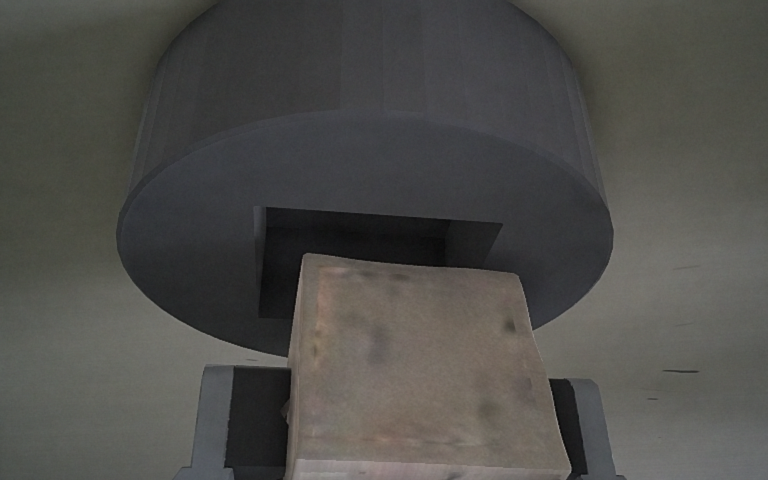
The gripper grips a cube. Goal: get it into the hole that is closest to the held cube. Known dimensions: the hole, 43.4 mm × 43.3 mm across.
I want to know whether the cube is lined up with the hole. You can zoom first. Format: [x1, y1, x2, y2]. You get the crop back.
[180, 20, 640, 480]
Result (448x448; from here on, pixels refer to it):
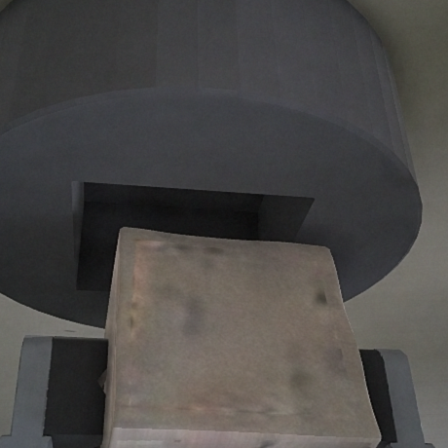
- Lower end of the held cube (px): (207, 303)
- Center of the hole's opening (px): (182, 249)
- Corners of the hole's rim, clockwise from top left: (71, 181), (315, 197), (263, 299), (75, 290)
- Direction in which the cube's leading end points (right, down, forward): [-0.06, -0.68, 0.73]
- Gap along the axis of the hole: 9.0 mm

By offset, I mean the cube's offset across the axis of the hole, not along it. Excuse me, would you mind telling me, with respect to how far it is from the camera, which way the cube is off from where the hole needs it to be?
Too far from the camera

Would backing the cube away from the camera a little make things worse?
Yes

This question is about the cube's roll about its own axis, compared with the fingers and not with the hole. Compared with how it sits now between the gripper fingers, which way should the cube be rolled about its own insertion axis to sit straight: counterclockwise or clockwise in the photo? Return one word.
counterclockwise

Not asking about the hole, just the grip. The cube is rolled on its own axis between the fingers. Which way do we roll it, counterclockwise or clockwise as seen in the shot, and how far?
Counterclockwise, 2°

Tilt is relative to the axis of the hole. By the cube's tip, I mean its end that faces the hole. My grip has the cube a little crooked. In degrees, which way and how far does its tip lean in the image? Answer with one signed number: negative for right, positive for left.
3°

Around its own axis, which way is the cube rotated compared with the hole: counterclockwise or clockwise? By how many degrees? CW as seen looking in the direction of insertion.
3 deg clockwise

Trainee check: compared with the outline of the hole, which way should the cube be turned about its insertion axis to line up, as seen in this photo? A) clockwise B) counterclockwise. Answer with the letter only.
B

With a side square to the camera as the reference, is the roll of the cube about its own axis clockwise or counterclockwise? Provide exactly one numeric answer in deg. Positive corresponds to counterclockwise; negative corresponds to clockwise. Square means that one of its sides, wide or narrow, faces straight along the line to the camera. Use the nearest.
-14

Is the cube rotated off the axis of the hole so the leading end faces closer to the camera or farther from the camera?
Farther

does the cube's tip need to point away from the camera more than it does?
no
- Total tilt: 15 deg
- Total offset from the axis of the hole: 8.4 mm
